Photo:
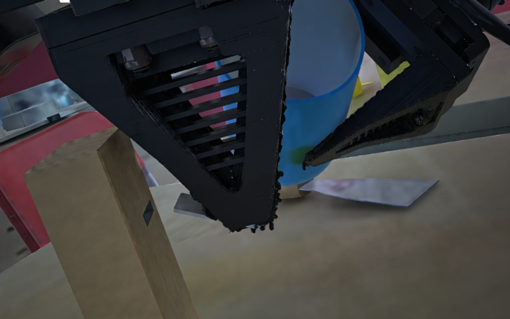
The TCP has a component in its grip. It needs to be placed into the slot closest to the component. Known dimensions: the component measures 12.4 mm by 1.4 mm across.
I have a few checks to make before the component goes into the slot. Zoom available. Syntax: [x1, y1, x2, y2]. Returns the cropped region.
[120, 160, 220, 260]
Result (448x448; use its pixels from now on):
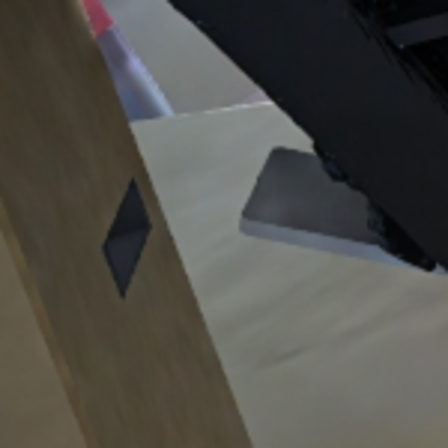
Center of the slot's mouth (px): (127, 236)
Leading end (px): (254, 187)
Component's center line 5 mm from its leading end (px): (319, 201)
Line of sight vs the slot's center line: 77 degrees
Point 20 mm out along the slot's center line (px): (380, 154)
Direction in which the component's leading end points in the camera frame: [-0.98, -0.20, 0.00]
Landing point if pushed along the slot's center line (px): (129, 228)

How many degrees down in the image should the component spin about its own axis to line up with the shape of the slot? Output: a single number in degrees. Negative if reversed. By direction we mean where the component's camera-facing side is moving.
-9

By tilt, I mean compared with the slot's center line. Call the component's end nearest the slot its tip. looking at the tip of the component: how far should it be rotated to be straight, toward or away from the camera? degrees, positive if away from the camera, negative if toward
+3°

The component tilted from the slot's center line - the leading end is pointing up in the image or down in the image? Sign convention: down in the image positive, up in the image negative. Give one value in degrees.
-30

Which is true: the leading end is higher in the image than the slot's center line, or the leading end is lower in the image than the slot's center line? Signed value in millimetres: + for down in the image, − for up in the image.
-0.5

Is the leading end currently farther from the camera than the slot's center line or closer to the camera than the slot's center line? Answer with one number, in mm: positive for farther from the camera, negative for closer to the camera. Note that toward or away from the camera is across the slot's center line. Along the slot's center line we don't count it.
1.4
